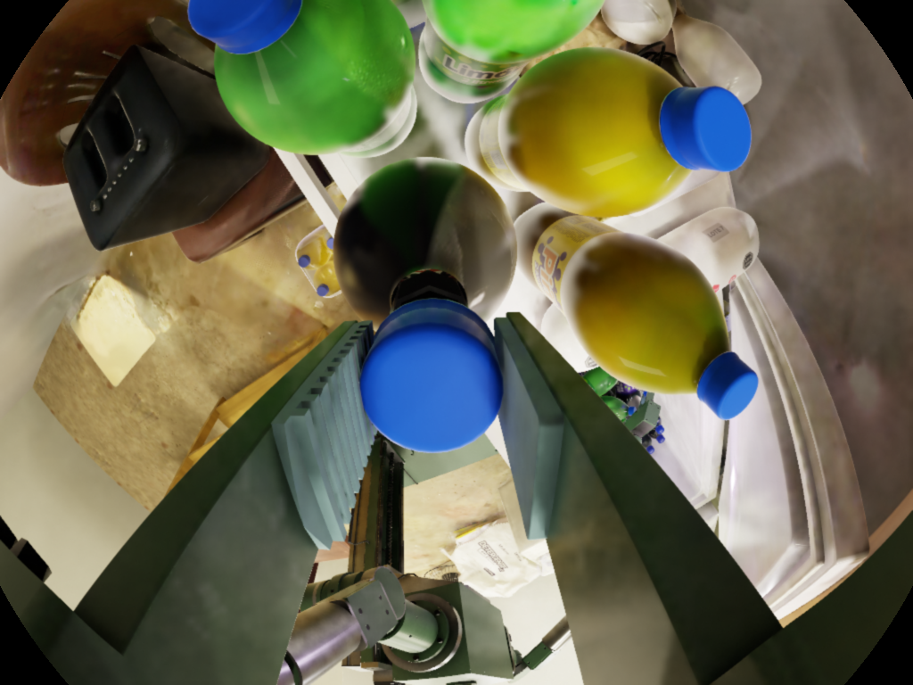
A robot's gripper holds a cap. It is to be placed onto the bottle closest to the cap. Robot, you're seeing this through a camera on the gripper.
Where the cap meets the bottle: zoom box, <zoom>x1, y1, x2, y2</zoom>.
<zoom>300, 230, 530, 460</zoom>
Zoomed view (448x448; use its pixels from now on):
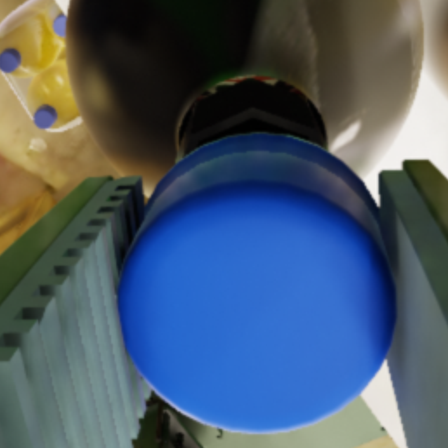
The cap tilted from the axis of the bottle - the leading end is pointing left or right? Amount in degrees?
3.9 degrees right
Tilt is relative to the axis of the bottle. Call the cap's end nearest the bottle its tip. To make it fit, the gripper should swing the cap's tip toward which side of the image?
Left
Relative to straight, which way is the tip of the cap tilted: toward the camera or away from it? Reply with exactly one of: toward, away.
away
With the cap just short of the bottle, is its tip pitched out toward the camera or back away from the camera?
Back away from the camera
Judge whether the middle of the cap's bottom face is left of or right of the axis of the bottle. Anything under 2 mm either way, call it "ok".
ok
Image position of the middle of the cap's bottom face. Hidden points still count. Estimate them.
x=261, y=256
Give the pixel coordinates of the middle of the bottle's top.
x=255, y=188
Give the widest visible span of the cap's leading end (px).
248
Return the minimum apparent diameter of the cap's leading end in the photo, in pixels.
229
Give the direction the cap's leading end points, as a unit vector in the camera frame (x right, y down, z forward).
[-0.02, -0.33, 0.94]
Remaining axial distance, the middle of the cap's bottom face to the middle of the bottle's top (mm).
19.1 mm
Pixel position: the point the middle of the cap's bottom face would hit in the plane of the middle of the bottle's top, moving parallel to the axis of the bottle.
x=256, y=188
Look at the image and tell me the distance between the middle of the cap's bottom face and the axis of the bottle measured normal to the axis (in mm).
0.1
